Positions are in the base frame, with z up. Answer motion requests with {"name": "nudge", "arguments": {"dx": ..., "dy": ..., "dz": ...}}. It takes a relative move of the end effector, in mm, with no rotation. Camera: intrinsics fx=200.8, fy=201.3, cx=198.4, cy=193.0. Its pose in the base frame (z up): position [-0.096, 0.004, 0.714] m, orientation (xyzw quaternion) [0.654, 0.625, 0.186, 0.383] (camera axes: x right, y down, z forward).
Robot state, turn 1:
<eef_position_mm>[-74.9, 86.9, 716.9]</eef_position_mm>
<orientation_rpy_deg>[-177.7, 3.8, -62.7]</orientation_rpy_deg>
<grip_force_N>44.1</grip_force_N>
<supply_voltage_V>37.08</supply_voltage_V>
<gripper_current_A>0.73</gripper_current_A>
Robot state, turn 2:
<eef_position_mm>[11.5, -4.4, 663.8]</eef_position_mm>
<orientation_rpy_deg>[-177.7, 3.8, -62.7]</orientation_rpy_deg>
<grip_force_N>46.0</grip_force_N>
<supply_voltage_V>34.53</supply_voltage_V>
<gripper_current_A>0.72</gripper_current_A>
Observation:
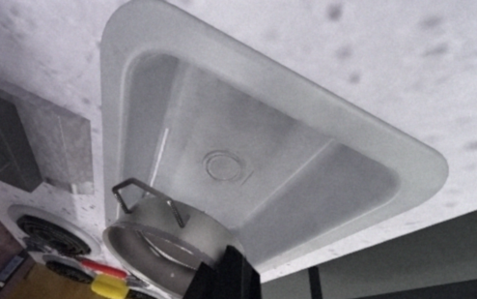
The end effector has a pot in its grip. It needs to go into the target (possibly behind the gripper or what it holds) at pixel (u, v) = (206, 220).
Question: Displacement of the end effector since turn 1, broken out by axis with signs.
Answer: [86.4, -91.3, -53.1]

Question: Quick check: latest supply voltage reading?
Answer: 34.53 V

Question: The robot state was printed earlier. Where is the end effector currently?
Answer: [11.5, -4.4, 663.8]
